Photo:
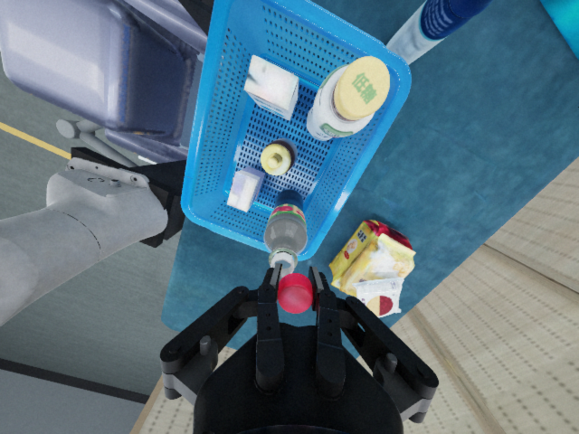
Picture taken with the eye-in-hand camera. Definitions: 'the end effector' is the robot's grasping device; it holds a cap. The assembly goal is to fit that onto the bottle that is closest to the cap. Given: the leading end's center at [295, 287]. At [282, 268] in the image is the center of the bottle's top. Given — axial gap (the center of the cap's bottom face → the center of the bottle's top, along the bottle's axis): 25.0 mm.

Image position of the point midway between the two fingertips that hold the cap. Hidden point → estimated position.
[295, 276]

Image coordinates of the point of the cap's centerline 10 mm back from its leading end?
[295, 295]

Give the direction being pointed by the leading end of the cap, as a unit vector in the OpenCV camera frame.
[0.03, -0.24, 0.97]

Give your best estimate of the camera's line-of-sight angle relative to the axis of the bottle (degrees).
40.3

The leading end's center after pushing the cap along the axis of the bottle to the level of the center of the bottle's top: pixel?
[295, 269]

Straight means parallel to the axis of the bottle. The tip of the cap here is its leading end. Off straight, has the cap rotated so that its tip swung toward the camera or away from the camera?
Away from the camera

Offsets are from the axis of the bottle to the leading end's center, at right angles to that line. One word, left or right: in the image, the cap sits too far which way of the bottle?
right

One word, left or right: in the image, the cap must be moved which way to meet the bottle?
left
